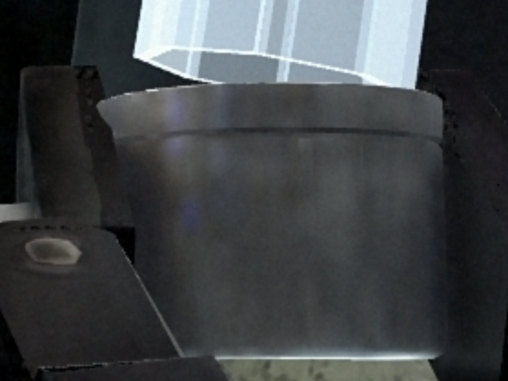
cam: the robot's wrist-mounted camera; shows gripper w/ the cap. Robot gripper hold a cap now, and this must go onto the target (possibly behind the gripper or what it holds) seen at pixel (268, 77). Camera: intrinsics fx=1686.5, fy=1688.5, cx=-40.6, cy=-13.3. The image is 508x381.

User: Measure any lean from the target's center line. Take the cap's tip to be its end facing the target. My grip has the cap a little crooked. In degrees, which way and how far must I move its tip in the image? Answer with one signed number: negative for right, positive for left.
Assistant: -10°
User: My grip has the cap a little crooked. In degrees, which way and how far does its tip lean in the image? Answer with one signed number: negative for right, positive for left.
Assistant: 10°
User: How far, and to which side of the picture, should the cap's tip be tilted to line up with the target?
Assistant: 10° to the right
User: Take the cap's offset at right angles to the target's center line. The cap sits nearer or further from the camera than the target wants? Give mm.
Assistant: Nearer, 4.1 mm.
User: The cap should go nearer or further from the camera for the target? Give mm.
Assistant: Further, 4.1 mm.
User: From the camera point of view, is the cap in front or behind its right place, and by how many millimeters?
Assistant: In front, 4.1 mm
